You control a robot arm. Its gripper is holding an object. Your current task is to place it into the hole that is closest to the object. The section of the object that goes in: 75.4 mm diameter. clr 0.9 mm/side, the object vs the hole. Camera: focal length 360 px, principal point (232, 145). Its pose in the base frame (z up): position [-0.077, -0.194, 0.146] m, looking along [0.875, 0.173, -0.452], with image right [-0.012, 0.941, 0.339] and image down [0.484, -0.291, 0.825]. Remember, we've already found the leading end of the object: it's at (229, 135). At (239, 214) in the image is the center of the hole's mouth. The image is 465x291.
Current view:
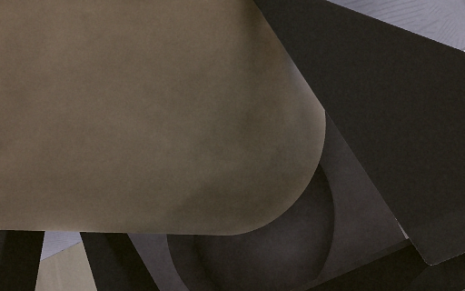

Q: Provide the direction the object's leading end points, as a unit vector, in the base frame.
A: [0.84, 0.54, -0.01]

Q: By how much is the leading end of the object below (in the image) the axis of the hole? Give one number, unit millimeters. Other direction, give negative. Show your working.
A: Leading end at (229, 135), hole at (239, 214)
Gap along the axis ≈ 17.4 mm
Pushed straight in, it lands at (250, 146)
Its miss has a component of 68.1 px up in the image
Scale that way ≈ 2.42 px/mm
Offset = 68.1 / 2.42 = 28.1 mm
Final answer: -28.1

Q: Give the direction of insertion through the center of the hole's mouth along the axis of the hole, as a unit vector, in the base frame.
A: [0.84, 0.55, 0.00]

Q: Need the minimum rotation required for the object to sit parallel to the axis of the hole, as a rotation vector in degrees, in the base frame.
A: [0, 0, 0]

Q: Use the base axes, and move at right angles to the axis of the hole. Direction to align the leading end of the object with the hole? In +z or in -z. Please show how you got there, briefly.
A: Move down in the image ≈ 28.2 mm, along [0.39, -0.60, 0.70]
Move away from the camera ≈ -5.7 mm, along [0.38, -0.59, -0.72]
z: 28.2 × 0.7 + -5.7 × -0.72 = 23.8 mm
Final answer: +z

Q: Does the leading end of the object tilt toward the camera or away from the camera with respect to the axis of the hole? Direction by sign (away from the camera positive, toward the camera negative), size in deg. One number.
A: +1

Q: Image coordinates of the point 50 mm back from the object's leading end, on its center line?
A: (135, 85)

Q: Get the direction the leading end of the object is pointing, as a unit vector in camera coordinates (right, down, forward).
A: [0.50, 0.24, 0.83]

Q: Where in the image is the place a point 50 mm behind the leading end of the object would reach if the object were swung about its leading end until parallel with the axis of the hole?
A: (134, 84)
